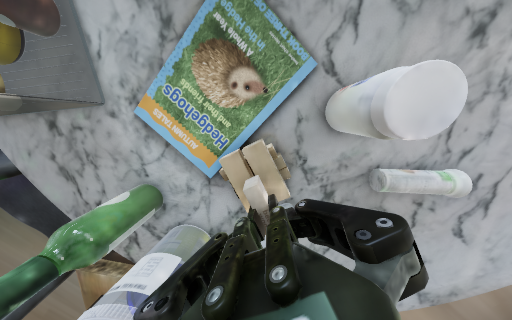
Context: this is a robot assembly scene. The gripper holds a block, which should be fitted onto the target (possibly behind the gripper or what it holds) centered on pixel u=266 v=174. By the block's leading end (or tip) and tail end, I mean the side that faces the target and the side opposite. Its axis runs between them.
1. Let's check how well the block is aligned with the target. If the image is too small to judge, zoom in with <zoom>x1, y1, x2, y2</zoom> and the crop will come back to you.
<zoom>170, 80, 350, 260</zoom>
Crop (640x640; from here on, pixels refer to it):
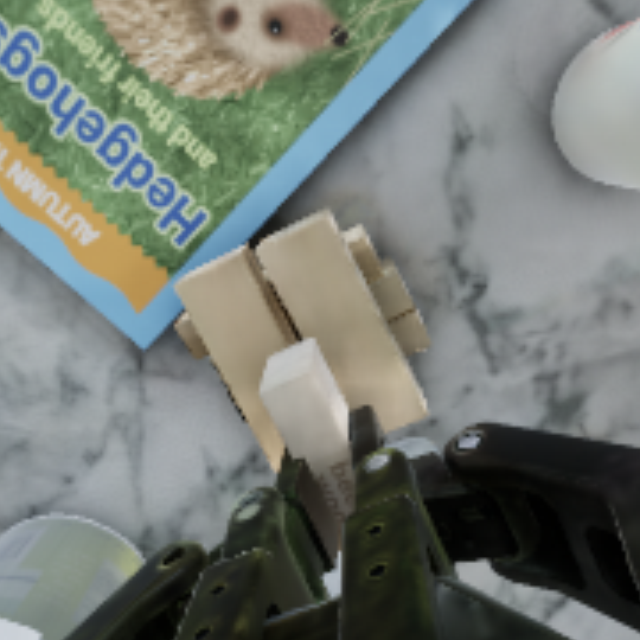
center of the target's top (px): [344, 336]
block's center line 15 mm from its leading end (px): [342, 479]
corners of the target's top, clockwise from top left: [252, 250], [326, 212], [430, 416], [360, 445]
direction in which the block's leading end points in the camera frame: [0.05, -0.21, 0.98]
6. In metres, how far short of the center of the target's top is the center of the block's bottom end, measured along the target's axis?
Unclear at this size: roughly 0.001 to 0.019 m. A closer look would help.
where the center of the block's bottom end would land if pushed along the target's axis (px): [342, 423]
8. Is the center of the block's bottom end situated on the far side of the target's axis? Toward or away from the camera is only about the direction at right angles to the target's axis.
yes
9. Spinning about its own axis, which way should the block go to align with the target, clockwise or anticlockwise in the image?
It should go anticlockwise.
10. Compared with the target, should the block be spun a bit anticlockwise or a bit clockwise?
anticlockwise
